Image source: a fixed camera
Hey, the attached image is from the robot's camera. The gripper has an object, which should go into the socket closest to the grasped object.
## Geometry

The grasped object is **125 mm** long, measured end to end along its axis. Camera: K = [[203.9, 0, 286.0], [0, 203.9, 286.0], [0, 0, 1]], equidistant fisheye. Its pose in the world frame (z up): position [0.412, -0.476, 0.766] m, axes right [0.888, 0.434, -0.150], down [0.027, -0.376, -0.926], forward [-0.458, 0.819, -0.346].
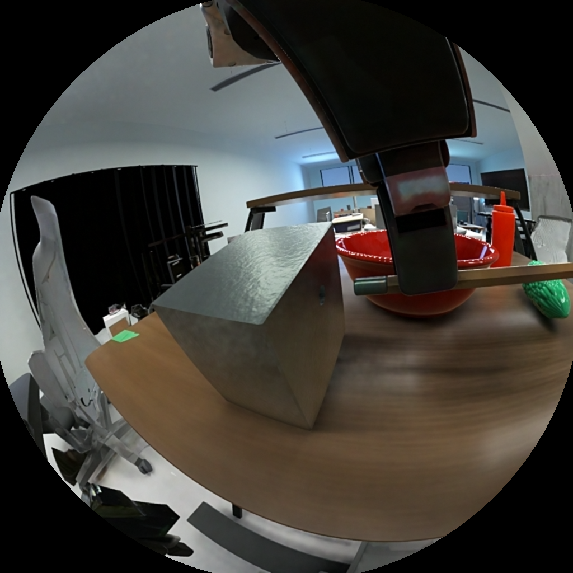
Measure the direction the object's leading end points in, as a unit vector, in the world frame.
[-0.99, 0.00, -0.10]
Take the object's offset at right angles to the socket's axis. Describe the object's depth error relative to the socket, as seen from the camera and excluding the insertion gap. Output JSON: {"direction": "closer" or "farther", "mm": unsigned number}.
{"direction": "farther", "mm": 6.5}
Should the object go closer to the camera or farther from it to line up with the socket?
Closer
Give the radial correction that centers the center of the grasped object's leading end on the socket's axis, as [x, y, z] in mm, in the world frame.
[0.0, -7.3, -0.5]
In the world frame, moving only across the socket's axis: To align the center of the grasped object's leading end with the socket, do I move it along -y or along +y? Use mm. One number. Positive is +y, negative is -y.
-7.3
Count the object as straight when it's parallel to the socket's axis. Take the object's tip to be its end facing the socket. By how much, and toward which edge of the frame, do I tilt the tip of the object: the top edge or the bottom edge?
5° toward the top edge
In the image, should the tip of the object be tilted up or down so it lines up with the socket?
up
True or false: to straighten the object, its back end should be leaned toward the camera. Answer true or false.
false
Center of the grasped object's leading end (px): x=354, y=287
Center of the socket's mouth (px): x=322, y=294
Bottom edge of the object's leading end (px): x=355, y=296
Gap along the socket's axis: 11.2 mm
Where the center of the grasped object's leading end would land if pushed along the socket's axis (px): x=327, y=286
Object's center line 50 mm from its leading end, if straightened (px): x=475, y=290
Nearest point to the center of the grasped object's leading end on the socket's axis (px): x=351, y=296
